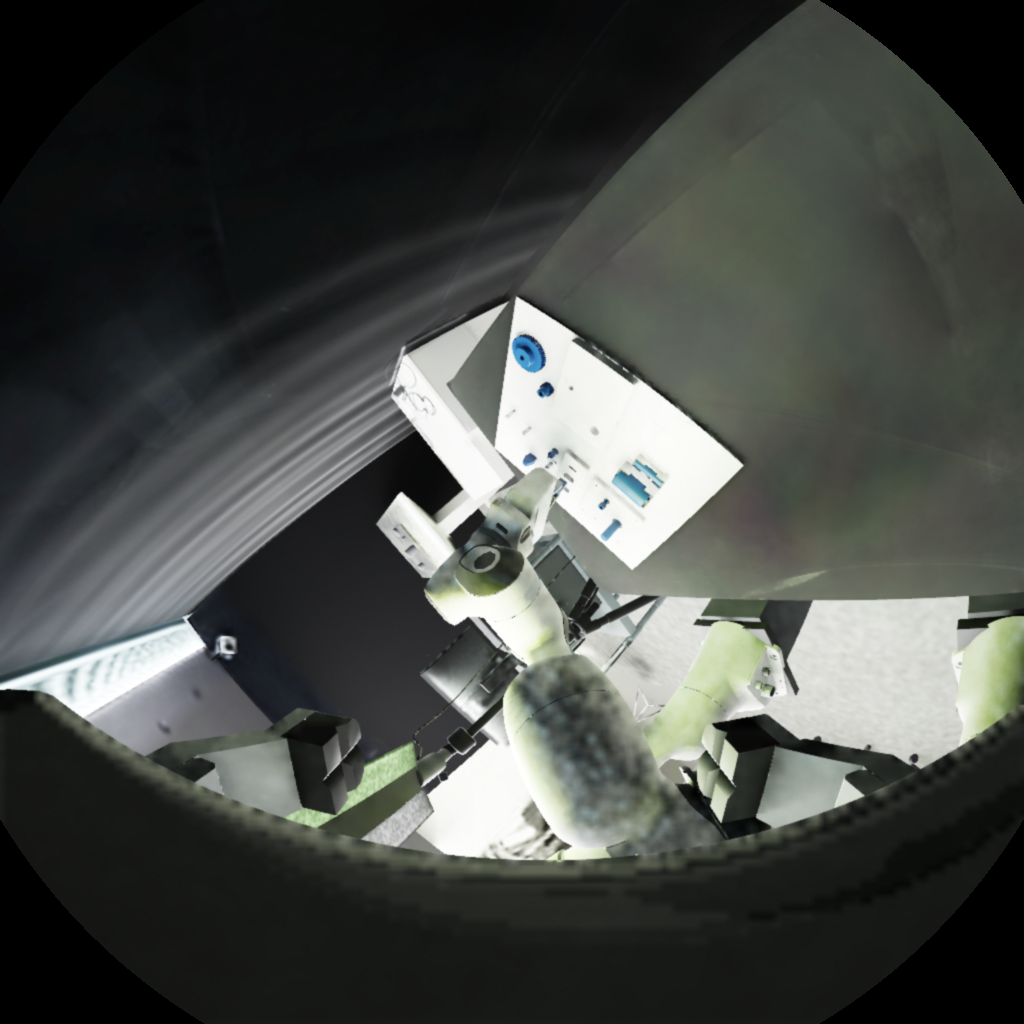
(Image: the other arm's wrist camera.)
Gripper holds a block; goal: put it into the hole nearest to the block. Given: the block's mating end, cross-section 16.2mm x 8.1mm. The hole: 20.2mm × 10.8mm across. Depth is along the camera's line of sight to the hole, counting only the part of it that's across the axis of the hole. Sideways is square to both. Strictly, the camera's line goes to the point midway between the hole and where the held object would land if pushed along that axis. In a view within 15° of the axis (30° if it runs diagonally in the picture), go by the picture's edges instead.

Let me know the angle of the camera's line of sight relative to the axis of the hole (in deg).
58°
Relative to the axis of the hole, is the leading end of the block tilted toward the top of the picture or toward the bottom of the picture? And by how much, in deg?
Unclear from this view: probably between 24° up and 7° down. I'd look again from closer, or from another side.
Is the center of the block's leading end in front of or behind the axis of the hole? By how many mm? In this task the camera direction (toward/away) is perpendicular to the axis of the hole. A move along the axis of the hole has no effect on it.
Can't tell exactly from this view: probably between 7.0 mm in front and 8.0 mm behind. A closer look or another angle would help.
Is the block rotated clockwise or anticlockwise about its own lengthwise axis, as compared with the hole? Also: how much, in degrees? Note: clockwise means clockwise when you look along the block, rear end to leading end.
Hard to tell from this view: probably between 32° clockwise and 17° anticlockwise. A closer look or another angle would help.
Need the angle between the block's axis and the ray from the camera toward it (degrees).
57°
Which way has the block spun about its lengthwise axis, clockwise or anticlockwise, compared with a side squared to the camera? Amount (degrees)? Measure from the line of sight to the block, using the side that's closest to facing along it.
Can't tell exactly from this view: somewhere between 4° anticlockwise and 53° anticlockwise. A closer look or another angle would help.
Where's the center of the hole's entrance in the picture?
[569, 477]
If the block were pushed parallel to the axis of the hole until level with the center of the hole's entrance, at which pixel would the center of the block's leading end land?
[567, 477]
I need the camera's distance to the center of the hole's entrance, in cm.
73.9 cm
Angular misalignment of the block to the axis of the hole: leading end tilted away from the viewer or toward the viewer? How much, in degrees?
Can't tell exactly from this view: probably between 19° toward and 12° away. A closer look or another angle would help.
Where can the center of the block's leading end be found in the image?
[563, 481]
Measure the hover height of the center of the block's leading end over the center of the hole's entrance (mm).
12.3 mm
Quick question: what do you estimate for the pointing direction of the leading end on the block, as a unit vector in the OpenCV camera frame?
[0.61, -0.67, 0.42]
